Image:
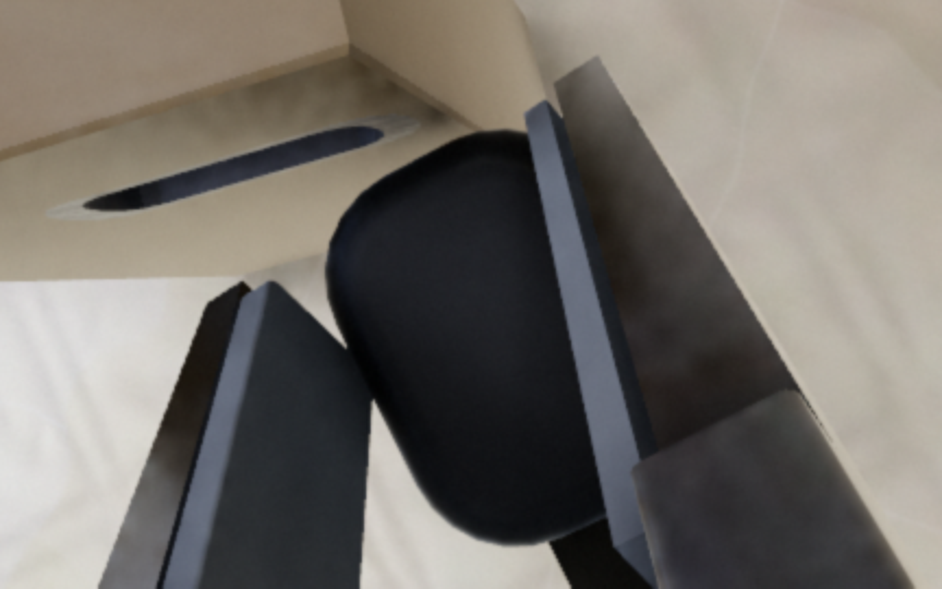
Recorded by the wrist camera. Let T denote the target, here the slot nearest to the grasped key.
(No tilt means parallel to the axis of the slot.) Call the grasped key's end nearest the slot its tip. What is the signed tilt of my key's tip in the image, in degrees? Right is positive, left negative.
-13°

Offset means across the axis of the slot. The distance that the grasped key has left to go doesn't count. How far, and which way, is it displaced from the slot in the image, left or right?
16.3 mm right
